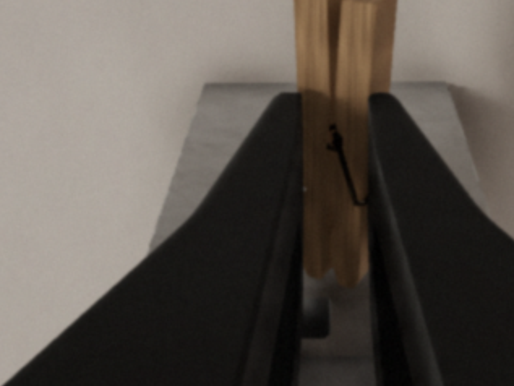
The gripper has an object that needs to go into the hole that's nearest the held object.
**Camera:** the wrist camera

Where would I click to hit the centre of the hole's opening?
[290, 317]

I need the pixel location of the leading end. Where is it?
[340, 270]

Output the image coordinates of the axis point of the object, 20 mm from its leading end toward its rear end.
[343, 122]

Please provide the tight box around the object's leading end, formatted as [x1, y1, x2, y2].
[300, 250, 379, 291]

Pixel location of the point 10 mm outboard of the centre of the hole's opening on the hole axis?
[289, 242]

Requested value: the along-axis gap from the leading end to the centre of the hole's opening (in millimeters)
2.5

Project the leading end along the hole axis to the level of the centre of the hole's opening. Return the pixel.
[340, 287]

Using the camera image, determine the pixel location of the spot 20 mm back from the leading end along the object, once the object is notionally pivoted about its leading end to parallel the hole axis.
[340, 122]

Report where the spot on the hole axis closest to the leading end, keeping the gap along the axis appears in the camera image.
[290, 299]

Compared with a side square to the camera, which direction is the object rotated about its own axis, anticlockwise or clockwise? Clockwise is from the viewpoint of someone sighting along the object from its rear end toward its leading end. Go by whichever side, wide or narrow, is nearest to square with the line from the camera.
Clockwise

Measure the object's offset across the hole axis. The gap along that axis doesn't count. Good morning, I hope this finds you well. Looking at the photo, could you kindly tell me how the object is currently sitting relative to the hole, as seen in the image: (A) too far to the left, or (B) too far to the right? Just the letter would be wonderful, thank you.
B

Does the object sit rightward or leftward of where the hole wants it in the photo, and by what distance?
Rightward, 6.2 mm

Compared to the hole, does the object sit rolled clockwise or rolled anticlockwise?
Clockwise

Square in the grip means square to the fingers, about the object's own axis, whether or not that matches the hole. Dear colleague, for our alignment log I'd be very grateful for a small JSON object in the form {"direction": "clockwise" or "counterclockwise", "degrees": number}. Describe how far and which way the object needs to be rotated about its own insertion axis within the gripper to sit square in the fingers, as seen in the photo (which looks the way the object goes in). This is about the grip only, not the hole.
{"direction": "counterclockwise", "degrees": 27.0}

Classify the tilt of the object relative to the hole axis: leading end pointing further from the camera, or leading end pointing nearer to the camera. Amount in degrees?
0.4 deg nearer

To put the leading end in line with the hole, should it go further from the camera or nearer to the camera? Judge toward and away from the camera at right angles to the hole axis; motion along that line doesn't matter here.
Nearer

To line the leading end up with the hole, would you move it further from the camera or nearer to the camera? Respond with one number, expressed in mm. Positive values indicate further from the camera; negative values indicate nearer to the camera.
-6.0
